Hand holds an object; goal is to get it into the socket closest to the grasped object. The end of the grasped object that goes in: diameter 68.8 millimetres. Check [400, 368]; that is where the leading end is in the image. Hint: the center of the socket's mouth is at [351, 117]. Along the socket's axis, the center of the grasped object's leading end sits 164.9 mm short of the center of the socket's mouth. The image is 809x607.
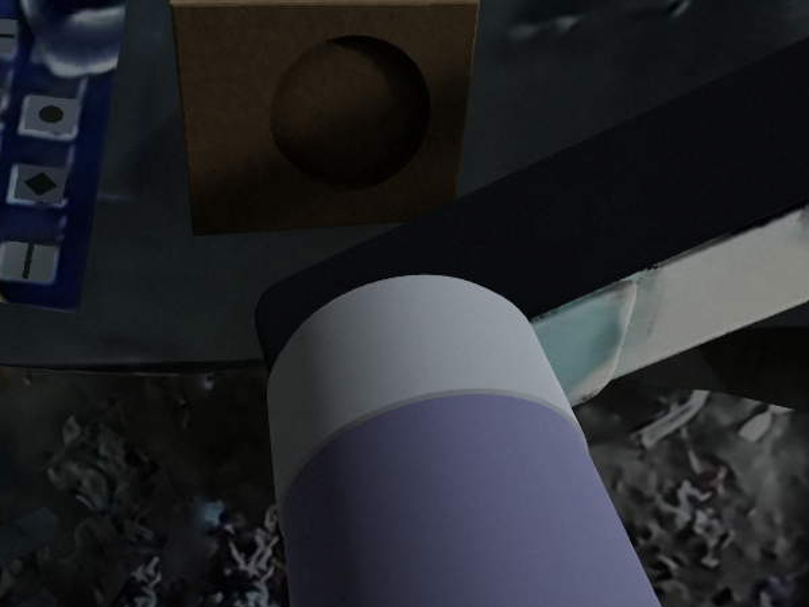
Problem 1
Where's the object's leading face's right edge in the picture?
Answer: [519, 324]
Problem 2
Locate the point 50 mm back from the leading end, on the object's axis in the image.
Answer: [448, 541]
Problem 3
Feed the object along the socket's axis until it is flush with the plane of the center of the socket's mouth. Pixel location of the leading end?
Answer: [308, 119]
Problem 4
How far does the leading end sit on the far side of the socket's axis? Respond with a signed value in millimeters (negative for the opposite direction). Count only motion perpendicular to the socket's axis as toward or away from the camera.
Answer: -7
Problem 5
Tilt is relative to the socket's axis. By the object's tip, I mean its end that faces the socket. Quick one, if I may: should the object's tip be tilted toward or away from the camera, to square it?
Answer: Away
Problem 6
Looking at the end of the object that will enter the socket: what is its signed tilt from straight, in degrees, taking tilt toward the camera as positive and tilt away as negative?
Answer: 4.8°
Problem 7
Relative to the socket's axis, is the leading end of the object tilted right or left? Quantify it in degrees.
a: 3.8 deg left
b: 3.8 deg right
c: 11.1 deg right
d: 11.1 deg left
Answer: b
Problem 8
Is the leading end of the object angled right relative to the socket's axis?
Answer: yes
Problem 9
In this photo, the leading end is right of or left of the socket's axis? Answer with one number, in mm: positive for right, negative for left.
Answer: -17
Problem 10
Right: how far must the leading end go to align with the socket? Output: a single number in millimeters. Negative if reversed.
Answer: +17
